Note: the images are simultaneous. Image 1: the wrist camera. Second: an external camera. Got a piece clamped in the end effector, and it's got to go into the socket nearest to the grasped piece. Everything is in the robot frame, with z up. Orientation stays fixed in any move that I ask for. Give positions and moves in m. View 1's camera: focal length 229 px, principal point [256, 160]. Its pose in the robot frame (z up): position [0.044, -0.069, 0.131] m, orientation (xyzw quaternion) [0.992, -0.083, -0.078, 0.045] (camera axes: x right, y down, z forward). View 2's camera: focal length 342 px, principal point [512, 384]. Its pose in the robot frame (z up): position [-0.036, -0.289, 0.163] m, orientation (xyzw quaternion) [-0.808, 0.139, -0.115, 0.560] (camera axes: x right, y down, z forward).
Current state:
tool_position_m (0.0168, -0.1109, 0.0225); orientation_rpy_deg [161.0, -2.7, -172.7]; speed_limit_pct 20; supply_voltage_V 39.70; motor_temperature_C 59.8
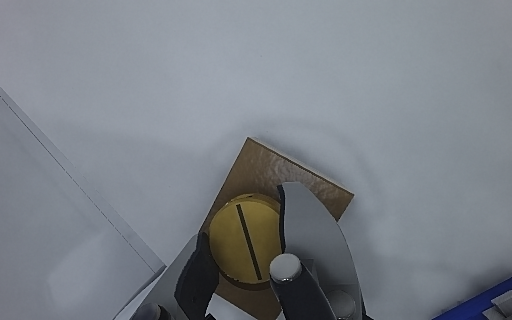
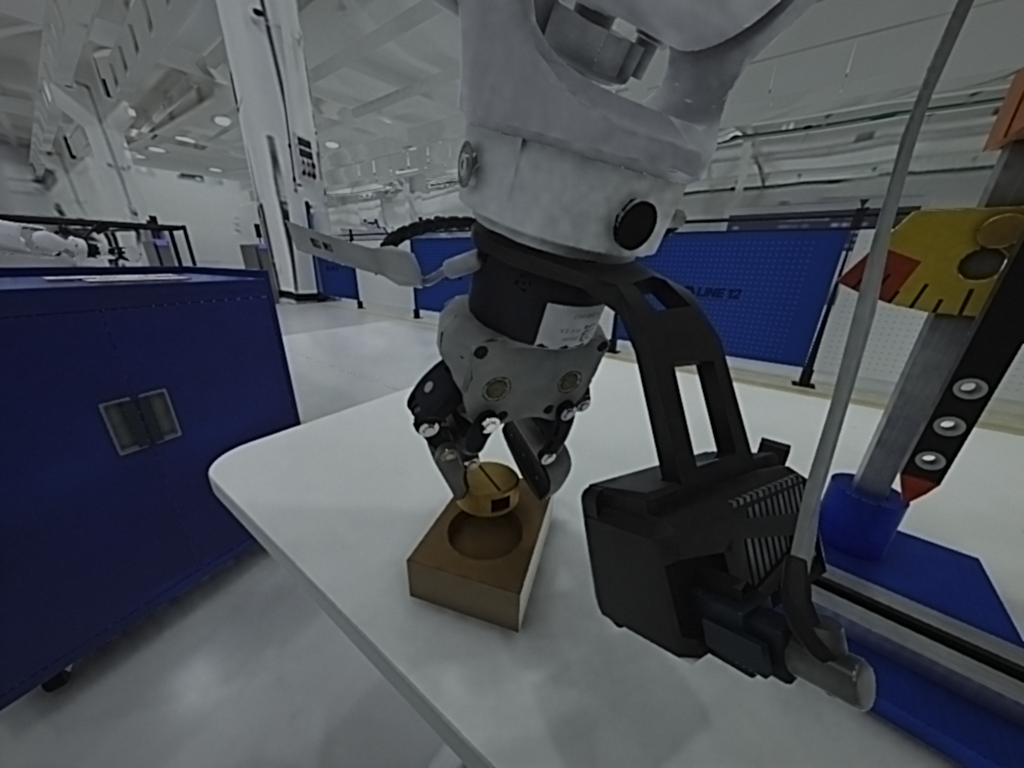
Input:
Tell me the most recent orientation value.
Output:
[161.0, -2.7, -172.7]
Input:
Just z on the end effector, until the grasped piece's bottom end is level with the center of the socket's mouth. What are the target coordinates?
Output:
(0.0168, -0.1109, 0.0138)
